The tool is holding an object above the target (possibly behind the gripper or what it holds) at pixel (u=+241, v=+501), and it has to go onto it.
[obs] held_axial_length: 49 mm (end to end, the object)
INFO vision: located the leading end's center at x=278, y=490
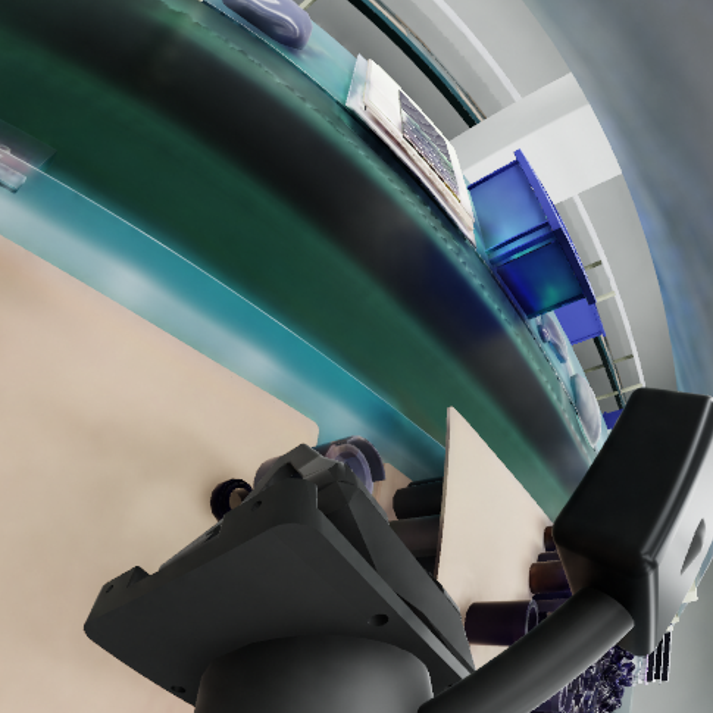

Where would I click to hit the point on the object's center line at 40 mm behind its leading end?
x=344, y=478

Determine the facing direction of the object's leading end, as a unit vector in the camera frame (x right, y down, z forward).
[-0.64, 0.23, 0.74]

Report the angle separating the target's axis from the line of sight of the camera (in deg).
34.8 degrees

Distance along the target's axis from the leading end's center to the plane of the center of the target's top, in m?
0.027 m

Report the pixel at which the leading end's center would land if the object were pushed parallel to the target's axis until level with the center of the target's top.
x=245, y=496

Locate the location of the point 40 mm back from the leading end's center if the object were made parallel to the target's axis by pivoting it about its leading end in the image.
x=343, y=477

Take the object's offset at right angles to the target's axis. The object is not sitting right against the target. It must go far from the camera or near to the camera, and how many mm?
Near to the camera, by 3 mm.

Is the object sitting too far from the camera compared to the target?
Yes

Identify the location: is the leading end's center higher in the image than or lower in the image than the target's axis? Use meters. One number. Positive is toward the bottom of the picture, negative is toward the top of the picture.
-0.002

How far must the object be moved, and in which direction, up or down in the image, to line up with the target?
2 mm down

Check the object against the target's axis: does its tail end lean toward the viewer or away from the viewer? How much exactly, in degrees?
Away, 0.8 degrees

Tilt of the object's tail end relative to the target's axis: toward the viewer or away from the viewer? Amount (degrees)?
Away, 0.8 degrees
